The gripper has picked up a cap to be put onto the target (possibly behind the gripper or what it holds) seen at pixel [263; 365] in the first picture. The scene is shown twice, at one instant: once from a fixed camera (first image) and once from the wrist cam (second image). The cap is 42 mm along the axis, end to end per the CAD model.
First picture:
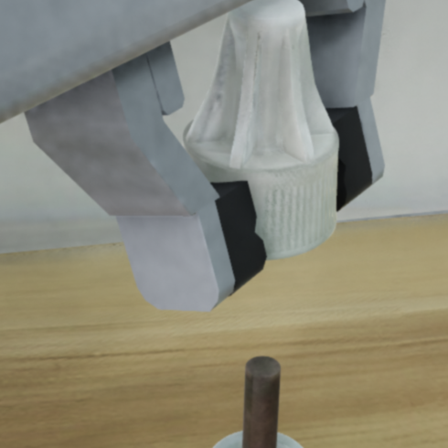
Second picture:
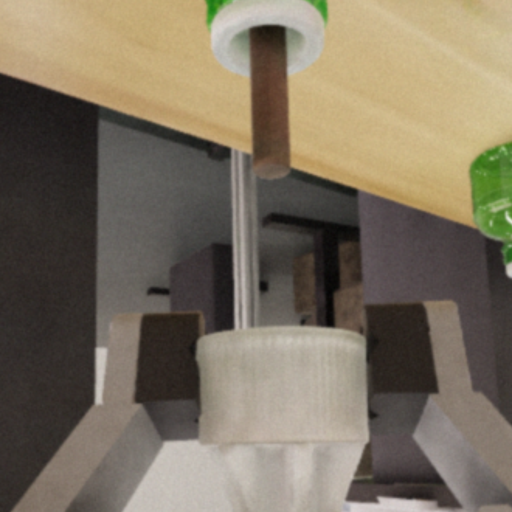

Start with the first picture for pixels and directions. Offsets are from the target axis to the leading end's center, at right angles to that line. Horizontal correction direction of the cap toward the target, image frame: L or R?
R
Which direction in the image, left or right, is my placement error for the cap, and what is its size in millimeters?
Left, 2.3 mm
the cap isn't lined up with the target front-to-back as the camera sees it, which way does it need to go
forward, toward the camera
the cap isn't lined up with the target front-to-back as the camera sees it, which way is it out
back, away from the camera
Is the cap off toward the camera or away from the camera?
away from the camera
